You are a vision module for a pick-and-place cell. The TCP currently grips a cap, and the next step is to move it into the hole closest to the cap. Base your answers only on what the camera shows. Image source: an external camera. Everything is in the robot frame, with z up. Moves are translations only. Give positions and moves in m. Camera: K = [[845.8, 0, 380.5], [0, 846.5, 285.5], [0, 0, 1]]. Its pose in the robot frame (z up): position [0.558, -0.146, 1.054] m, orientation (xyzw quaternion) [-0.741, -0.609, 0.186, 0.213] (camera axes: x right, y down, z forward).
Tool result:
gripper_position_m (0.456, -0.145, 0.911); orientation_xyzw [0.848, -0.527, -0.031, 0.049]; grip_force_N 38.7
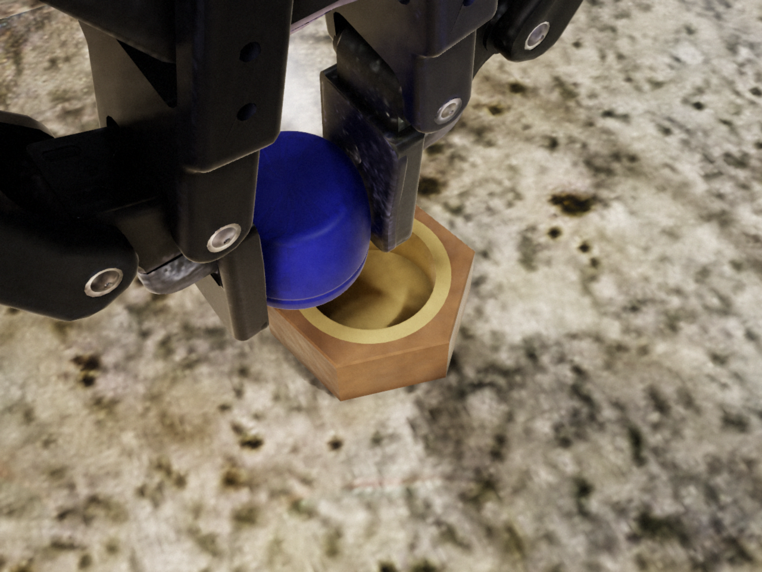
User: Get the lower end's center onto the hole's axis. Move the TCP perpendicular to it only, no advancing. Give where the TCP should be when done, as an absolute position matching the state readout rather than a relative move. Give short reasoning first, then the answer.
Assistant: Now at (0.456, -0.145, 0.911)
Move by (-0.012, 0.017, 0.000)
x: 0.456 - 0.012 = 0.444
y: -0.145 + 0.017 = -0.128
z: 0.911 + 0.000 = 0.911
Final answer: (0.444, -0.128, 0.911)

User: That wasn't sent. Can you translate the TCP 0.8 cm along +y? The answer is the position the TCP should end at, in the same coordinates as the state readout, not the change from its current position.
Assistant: (0.456, -0.137, 0.911)

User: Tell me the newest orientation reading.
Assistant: [0.848, -0.527, -0.031, 0.049]
